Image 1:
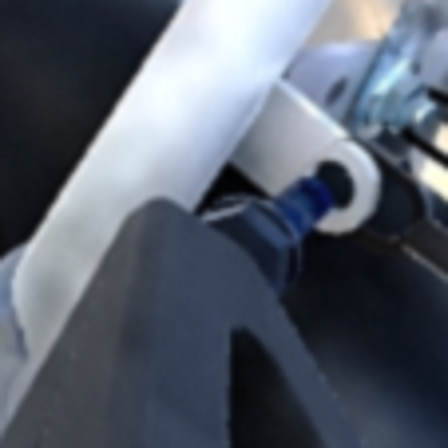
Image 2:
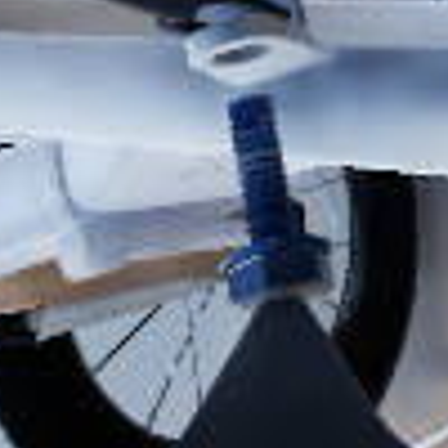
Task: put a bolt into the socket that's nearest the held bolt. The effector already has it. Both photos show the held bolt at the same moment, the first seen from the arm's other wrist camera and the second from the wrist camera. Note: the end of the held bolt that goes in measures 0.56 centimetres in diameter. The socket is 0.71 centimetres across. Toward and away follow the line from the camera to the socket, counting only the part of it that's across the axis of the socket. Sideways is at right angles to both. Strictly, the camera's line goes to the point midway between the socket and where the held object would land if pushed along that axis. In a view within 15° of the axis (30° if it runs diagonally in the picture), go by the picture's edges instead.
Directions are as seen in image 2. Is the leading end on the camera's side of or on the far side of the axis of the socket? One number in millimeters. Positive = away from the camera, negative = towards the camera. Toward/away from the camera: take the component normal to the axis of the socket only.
-0.4
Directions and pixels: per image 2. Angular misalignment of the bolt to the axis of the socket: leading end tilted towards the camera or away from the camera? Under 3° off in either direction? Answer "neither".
away
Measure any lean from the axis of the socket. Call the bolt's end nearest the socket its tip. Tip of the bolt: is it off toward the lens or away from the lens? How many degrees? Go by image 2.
Away from the lens, 8.1°
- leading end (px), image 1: (309, 199)
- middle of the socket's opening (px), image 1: (329, 187)
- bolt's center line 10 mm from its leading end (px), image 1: (277, 225)
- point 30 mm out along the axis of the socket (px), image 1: (198, 241)
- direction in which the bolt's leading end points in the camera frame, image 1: [0.40, -0.30, 0.87]
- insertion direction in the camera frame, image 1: [0.48, -0.19, 0.85]
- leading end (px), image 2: (249, 105)
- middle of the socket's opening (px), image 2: (241, 54)
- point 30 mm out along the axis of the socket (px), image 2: (294, 319)
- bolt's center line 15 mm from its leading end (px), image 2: (272, 233)
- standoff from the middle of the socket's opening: 6.3 mm
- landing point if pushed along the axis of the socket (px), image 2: (238, 54)
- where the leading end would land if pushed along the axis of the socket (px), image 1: (332, 189)
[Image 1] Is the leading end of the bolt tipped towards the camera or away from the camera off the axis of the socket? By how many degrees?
2.2° away
